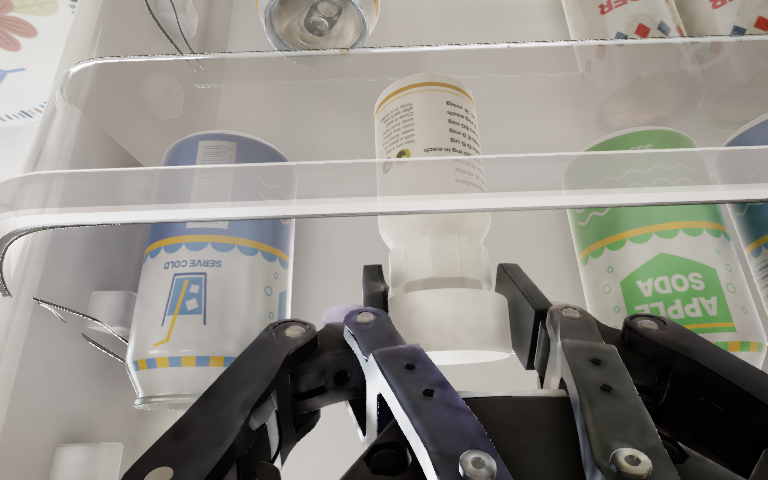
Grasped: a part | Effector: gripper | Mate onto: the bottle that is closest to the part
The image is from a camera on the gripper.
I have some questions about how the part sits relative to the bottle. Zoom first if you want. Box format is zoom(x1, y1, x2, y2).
zoom(290, 190, 520, 420)
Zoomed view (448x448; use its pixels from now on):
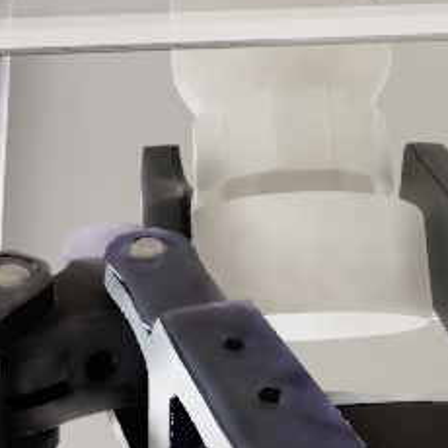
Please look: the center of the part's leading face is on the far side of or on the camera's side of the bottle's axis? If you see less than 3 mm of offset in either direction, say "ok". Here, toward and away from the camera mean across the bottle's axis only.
Camera's side
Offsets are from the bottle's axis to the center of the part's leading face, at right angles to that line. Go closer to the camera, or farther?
Farther.
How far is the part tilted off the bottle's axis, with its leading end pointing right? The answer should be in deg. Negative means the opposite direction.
0.6
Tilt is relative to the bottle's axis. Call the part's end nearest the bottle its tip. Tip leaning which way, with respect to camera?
Toward the camera.
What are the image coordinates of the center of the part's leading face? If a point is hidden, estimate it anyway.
(296, 222)
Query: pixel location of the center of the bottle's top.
(292, 199)
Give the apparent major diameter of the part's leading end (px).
249
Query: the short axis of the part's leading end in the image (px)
55
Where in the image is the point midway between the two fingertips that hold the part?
(285, 190)
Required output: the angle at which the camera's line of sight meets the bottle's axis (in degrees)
74.1
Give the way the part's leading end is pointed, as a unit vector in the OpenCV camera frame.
[-0.02, -0.93, 0.36]
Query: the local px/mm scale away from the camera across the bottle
1.4
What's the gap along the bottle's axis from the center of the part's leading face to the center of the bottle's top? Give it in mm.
7.0 mm
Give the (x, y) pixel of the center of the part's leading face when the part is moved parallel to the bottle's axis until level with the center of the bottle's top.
(293, 185)
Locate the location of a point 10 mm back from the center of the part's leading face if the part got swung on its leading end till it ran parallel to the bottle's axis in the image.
(300, 278)
